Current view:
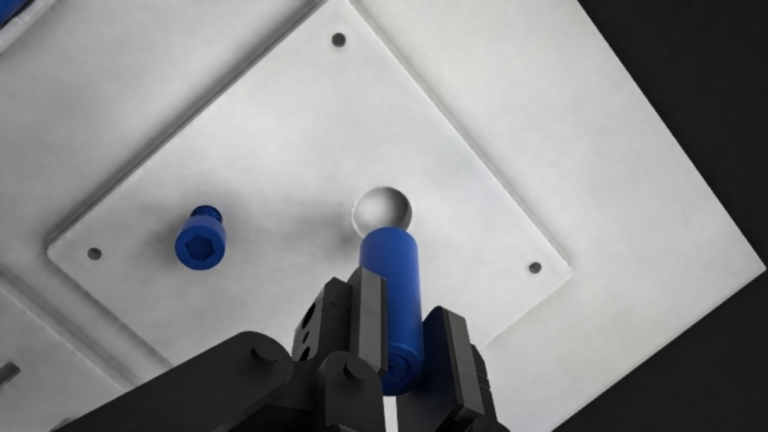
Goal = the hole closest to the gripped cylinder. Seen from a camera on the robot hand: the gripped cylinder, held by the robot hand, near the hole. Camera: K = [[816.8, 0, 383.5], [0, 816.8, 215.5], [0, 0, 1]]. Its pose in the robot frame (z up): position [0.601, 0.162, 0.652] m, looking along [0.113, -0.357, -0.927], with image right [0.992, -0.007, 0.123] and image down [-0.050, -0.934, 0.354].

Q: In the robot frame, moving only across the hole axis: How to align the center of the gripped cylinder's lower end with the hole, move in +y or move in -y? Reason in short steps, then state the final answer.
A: Move right ≈ 1.3 mm, along [0.96, 0.29, 0.00]
Move away from the camera ≈ -5.5 mm, along [0.29, -0.96, 0.00]
y: 1.3 × 0.29 + -5.5 × -0.96 = 5.7 mm
So: +y
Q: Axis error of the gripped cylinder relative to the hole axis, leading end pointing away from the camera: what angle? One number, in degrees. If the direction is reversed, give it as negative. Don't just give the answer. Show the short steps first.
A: Leading end at (388,250)
30 mm back along its center line: (388,318)
If it were straight, that would be at (405,299)
The difference has a component of 13.8 px away from the camera
At about 3.65 px/mm, that's 13.8 / 3.65 = 3.8 mm
Its rear end leans asin(3.8 / 30) = 7° that way, so its leading end points towards the camera
So: -7
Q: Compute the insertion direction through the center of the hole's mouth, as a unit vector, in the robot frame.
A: [0.00, 0.00, -1.00]
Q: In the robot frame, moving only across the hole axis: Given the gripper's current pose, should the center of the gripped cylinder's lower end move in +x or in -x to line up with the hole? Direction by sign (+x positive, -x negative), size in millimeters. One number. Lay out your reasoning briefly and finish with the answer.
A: Move right ≈ 1.3 mm, along [0.96, 0.29, 0.00]
Move away from the camera ≈ -5.5 mm, along [0.29, -0.96, 0.00]
x: 1.3 × 0.96 + -5.5 × 0.29 = -0.3 mm
So: -0.3
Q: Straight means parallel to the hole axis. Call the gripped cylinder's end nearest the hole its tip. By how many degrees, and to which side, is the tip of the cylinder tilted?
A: 10° to the right
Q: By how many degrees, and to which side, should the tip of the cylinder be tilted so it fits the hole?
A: 10° to the left
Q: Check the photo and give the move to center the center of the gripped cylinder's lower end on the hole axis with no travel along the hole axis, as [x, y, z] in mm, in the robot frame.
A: [-0.4, 5.6, 0.0]
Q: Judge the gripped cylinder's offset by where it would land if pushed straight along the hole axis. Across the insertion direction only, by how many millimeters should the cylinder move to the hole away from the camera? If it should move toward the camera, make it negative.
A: -5.5 mm
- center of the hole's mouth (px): (381,215)
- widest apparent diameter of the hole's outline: 60 px
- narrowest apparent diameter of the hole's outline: 55 px
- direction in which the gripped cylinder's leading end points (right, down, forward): [0.01, -0.51, 0.86]
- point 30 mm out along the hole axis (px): (396,257)
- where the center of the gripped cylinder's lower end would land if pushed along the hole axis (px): (383,233)
